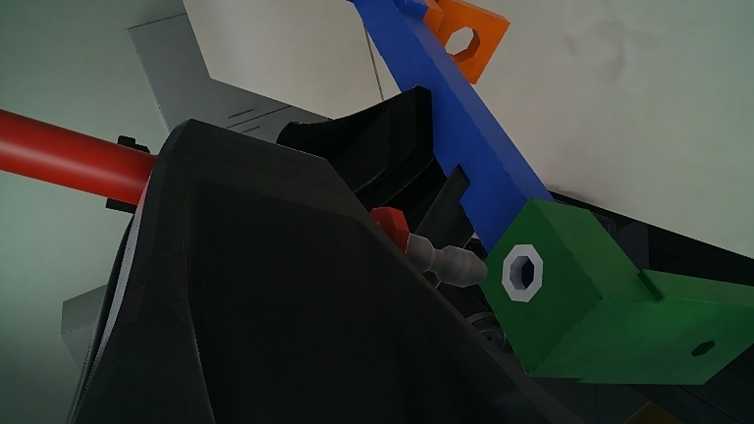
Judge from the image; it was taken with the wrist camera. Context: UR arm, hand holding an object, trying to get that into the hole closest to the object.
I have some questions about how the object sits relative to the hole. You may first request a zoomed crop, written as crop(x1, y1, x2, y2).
crop(350, 110, 650, 410)
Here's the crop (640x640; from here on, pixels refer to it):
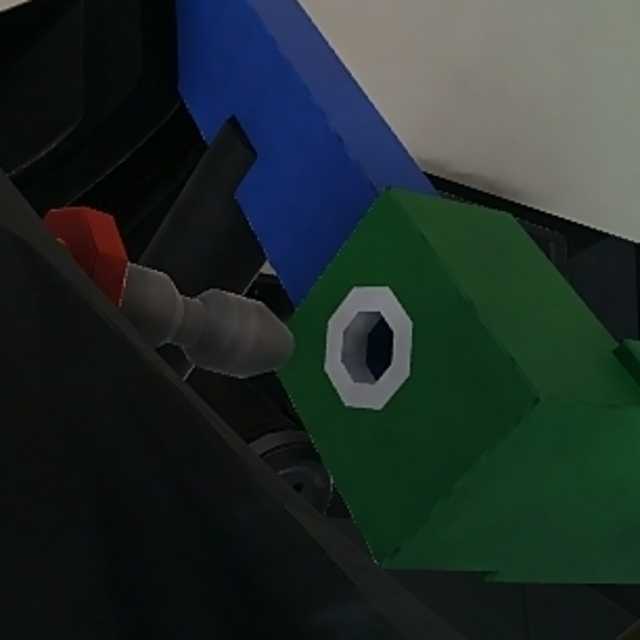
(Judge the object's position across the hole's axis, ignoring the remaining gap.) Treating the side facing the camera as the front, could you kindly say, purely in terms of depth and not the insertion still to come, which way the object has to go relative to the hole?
Toward the back
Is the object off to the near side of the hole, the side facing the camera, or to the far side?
near
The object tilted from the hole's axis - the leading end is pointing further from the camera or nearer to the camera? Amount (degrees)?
1° further
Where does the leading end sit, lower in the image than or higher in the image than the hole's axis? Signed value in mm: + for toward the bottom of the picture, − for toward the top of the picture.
+1.1
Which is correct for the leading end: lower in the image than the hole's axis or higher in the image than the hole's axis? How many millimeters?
1.1 mm lower
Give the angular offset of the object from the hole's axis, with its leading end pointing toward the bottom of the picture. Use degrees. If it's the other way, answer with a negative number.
+6
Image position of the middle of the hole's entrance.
(367, 347)
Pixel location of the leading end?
(282, 348)
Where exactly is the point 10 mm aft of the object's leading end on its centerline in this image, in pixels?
(179, 320)
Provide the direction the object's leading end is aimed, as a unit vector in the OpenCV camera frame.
[0.85, 0.26, 0.46]
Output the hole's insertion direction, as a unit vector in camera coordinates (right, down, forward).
[0.87, 0.15, 0.46]
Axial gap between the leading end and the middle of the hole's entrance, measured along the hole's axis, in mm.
17.2 mm
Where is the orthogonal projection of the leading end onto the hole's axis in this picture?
(214, 326)
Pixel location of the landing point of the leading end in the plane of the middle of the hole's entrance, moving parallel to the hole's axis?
(442, 369)
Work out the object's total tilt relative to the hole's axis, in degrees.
6
